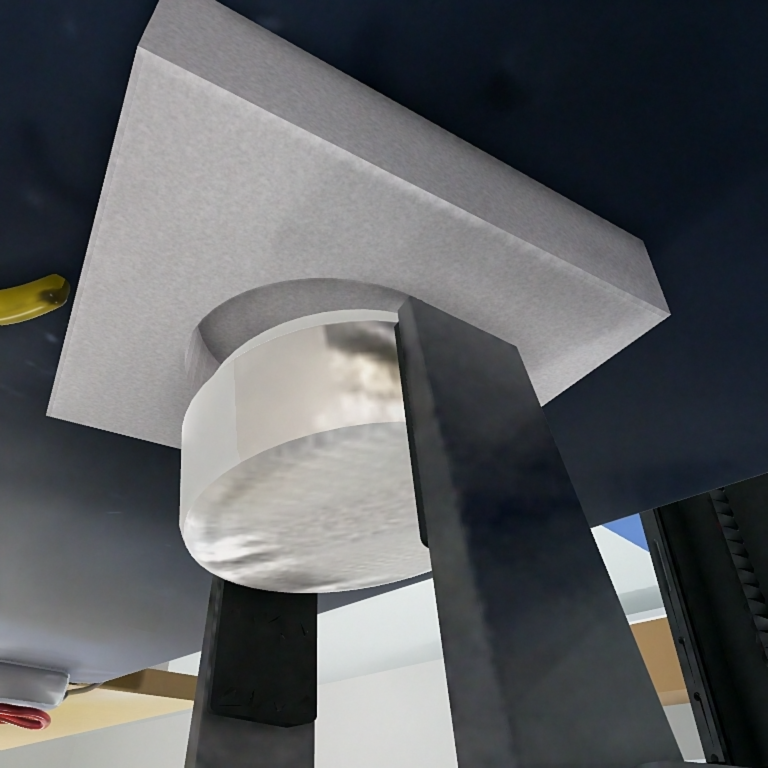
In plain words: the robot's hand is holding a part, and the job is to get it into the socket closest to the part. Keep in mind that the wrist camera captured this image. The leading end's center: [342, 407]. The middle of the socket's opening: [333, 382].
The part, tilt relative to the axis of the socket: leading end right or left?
Left
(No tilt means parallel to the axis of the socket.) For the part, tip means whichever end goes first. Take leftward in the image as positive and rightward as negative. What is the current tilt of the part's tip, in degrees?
9°
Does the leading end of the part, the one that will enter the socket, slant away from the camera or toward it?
away
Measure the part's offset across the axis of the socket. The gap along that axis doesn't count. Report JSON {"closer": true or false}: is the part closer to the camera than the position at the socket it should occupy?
{"closer": true}
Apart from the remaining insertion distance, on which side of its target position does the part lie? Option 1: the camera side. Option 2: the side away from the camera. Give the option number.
1
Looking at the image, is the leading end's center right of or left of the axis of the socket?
Right
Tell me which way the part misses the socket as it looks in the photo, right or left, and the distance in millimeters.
Right, 3 millimeters
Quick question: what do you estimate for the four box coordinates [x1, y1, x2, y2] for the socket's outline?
[184, 278, 477, 453]
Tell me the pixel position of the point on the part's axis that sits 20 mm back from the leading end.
[354, 480]
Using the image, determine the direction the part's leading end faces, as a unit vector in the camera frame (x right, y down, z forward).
[-0.17, -0.76, 0.62]
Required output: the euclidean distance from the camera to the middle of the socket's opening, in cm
15.4 cm
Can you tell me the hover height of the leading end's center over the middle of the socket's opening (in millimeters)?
11
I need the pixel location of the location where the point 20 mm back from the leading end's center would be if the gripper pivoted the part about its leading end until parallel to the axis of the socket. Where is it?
[339, 484]
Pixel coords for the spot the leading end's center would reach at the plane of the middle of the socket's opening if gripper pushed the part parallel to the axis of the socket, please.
[343, 368]
